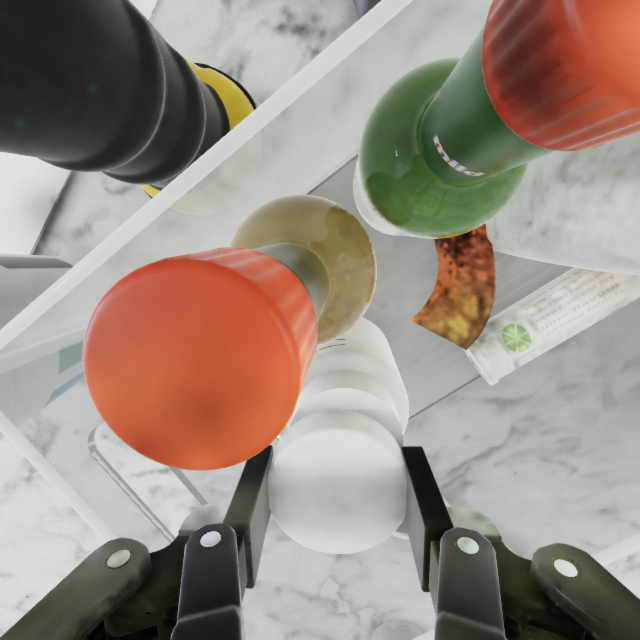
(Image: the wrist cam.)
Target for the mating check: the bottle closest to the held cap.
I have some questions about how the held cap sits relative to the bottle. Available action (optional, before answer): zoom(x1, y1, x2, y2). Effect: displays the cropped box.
zoom(230, 330, 450, 550)
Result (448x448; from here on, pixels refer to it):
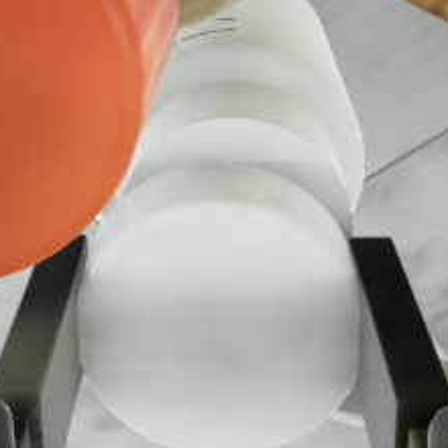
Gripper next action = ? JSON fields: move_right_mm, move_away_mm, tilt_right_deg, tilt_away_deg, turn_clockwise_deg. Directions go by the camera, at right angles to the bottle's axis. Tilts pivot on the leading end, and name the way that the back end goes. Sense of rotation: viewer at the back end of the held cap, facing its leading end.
{"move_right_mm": 2.4, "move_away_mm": -10.2, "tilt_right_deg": -2, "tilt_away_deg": 0, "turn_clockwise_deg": 0}
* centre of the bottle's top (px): (234, 226)
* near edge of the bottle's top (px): (237, 117)
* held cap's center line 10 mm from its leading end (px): (219, 321)
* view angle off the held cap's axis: 35°
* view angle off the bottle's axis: 31°
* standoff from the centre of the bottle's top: 1.9 mm
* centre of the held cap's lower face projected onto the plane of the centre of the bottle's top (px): (219, 277)
